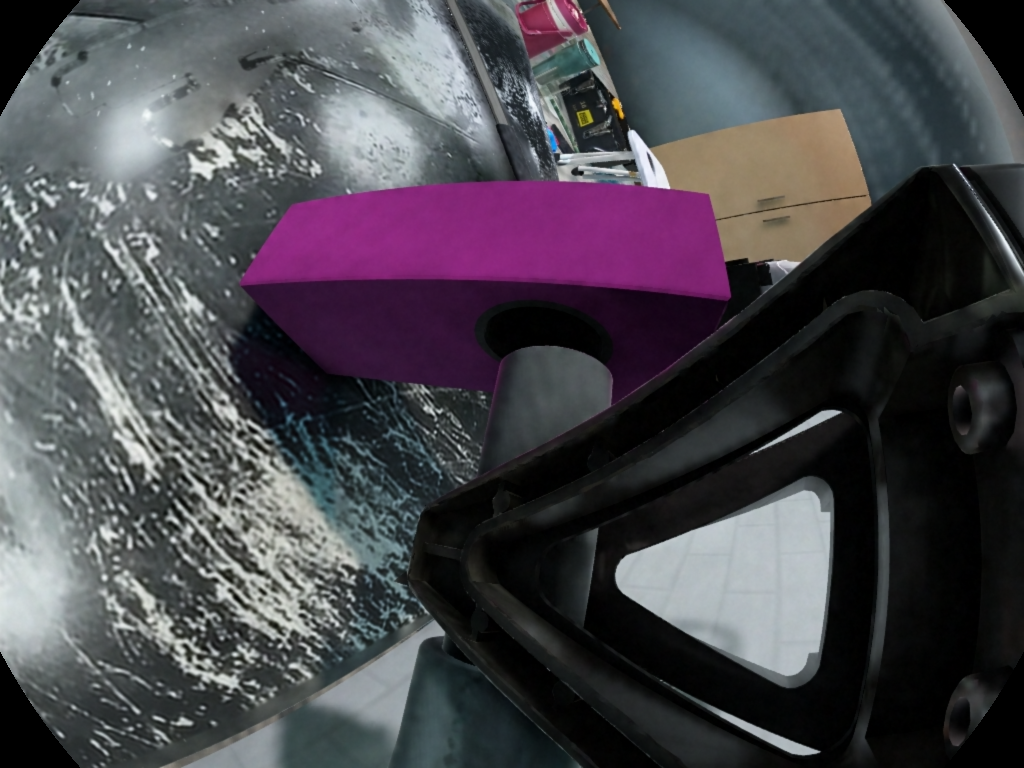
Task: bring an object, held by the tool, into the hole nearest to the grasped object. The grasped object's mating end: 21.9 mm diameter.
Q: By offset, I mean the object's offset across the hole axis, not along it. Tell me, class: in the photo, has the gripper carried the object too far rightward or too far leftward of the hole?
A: It has carried it too far rightward.

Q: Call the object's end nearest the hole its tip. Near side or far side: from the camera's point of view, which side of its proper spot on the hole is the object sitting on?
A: Near side

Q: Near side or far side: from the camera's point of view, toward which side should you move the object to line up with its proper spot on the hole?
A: Far side

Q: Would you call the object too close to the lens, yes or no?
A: Yes
